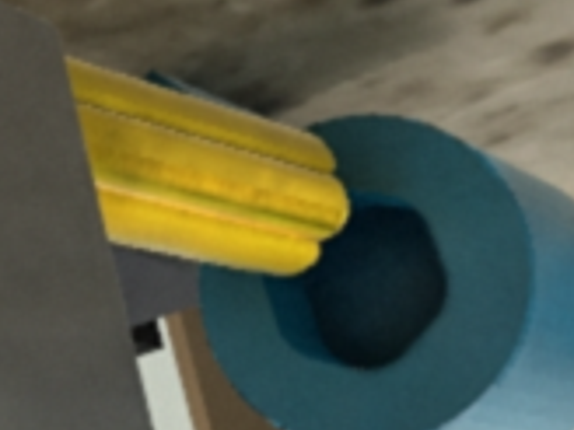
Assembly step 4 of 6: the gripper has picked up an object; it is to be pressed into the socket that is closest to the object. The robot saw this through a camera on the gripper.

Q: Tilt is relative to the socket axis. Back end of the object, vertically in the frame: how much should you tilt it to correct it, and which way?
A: 3°, up
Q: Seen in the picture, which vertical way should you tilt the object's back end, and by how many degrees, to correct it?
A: Up, 3°
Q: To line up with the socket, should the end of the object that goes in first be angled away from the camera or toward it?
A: away
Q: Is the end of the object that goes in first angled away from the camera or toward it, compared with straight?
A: toward
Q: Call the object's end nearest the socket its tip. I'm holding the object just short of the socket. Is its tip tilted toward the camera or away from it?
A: Toward the camera.
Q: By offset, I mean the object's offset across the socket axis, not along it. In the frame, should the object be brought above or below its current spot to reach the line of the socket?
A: Below
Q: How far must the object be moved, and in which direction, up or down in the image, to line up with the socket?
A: 5 mm down
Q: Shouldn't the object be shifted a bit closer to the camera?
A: Yes
